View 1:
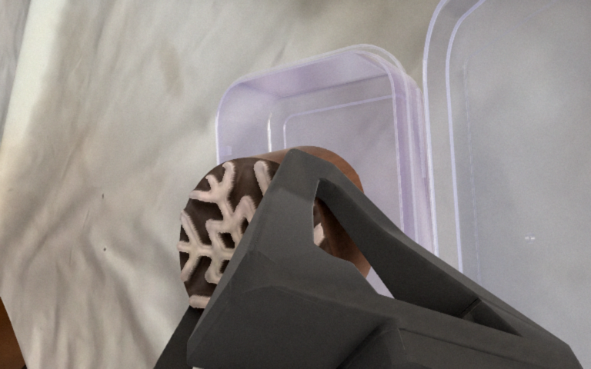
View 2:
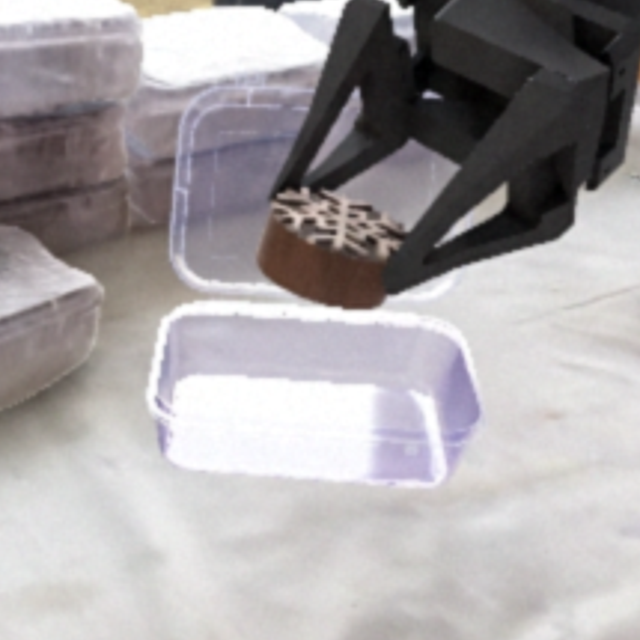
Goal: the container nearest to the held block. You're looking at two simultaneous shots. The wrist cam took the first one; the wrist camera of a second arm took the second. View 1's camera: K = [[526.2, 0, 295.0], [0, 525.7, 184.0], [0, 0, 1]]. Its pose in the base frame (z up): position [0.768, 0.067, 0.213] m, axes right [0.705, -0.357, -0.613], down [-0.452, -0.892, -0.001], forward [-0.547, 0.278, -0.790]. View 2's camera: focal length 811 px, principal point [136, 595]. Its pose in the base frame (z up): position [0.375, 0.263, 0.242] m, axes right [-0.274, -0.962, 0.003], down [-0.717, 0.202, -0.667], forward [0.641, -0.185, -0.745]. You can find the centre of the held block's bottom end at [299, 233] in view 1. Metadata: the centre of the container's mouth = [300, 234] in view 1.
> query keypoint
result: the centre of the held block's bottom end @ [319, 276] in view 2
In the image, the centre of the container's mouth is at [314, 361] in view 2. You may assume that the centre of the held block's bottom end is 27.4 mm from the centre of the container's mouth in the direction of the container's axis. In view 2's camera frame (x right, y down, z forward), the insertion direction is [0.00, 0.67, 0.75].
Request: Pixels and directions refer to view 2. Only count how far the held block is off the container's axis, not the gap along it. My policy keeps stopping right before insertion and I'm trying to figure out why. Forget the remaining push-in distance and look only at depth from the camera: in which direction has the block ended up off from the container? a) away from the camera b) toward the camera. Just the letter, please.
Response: a

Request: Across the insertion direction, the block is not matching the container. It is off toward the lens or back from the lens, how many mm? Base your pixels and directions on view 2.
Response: Back from the lens, 21 mm.

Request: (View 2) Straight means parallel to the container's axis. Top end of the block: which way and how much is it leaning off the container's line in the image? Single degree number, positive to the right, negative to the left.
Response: 8.3°

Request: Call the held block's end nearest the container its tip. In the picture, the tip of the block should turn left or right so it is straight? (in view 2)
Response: right

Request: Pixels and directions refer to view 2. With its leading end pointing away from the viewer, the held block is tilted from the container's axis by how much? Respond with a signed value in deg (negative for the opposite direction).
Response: -3.3

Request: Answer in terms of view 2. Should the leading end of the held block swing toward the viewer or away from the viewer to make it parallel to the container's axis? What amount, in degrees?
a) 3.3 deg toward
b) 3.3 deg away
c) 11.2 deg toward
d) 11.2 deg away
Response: b
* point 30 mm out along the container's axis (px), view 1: [247, 240]
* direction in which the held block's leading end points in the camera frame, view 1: [0.57, -0.15, 0.81]
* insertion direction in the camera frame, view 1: [0.61, 0.00, 0.79]
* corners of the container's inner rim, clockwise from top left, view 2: [172, 301], [456, 319], [487, 434], [152, 409]
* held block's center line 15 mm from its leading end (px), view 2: [331, 240]
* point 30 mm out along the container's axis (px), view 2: [327, 295]
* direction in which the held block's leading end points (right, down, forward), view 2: [-0.16, 0.67, 0.72]
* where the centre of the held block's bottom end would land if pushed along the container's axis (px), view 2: [309, 335]
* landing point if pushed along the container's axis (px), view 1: [345, 228]

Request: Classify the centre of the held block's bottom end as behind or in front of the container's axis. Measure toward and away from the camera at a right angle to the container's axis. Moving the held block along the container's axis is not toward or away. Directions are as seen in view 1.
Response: in front

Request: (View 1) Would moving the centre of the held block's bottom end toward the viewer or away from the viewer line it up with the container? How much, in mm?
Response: 21 mm away
